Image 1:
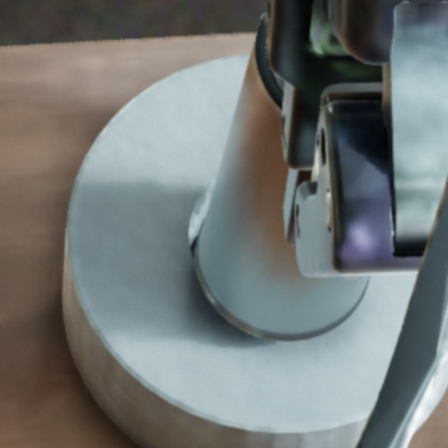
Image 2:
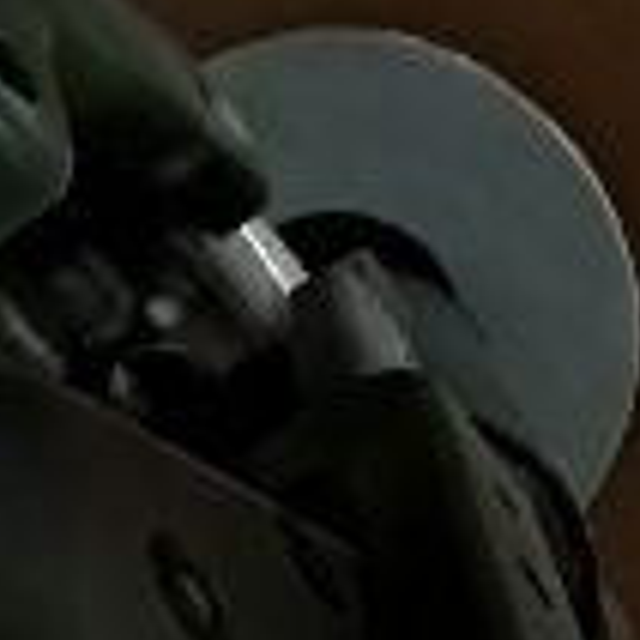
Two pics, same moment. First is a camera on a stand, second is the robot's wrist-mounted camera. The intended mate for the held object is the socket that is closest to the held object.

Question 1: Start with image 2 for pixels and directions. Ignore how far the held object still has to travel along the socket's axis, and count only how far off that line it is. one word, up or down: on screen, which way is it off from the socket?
down
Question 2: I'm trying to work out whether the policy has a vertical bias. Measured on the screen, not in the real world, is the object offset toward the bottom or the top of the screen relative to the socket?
Bottom
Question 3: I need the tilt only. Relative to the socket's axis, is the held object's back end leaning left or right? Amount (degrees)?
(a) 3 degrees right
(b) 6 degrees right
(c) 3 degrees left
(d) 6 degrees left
a
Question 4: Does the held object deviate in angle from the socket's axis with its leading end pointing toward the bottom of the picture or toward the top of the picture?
down
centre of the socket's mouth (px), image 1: [278, 236]
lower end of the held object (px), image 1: [282, 261]
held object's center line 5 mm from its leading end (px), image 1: [286, 249]
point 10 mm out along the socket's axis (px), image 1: [282, 213]
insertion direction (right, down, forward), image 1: [-0.13, 0.42, 0.90]
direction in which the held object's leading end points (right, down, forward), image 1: [-0.19, 0.42, 0.89]
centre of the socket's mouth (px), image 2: [335, 340]
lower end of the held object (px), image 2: [366, 393]
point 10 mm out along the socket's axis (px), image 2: [333, 357]
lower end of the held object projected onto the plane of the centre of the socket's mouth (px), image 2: [366, 385]
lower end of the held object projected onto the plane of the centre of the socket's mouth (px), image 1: [280, 271]
